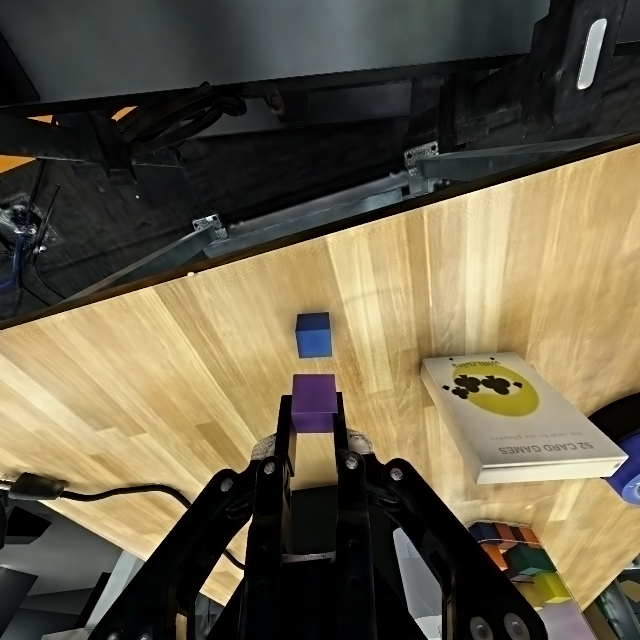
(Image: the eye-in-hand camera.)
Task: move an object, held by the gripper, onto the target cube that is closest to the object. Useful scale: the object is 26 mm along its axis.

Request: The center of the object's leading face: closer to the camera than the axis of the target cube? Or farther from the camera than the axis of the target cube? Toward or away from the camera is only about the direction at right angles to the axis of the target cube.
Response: Farther
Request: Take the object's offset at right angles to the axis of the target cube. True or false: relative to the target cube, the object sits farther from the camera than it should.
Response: True
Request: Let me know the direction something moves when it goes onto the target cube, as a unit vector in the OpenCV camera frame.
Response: [-0.02, -0.51, 0.86]
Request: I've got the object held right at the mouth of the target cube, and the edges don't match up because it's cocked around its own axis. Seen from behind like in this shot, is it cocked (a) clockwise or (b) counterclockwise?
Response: a
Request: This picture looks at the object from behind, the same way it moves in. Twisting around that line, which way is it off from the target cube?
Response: Clockwise.
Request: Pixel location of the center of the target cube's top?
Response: [314, 344]
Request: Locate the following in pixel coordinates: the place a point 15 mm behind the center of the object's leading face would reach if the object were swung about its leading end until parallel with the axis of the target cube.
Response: [313, 403]
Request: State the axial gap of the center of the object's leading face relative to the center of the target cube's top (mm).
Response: 32.5
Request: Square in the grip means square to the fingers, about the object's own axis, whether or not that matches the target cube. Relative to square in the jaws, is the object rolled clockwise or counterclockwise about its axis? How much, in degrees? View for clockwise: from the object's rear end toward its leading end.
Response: 6.4° clockwise
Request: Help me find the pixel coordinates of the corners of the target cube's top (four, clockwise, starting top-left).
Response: [294, 331], [330, 328], [332, 357], [298, 359]
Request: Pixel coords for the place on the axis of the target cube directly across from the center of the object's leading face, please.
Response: [314, 375]
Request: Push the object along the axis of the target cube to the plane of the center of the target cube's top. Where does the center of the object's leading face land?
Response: [313, 353]
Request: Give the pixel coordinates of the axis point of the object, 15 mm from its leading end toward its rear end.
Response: [314, 406]
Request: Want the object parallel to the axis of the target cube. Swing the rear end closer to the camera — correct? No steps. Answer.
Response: Yes
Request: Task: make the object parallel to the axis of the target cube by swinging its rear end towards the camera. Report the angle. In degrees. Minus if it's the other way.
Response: 11.9
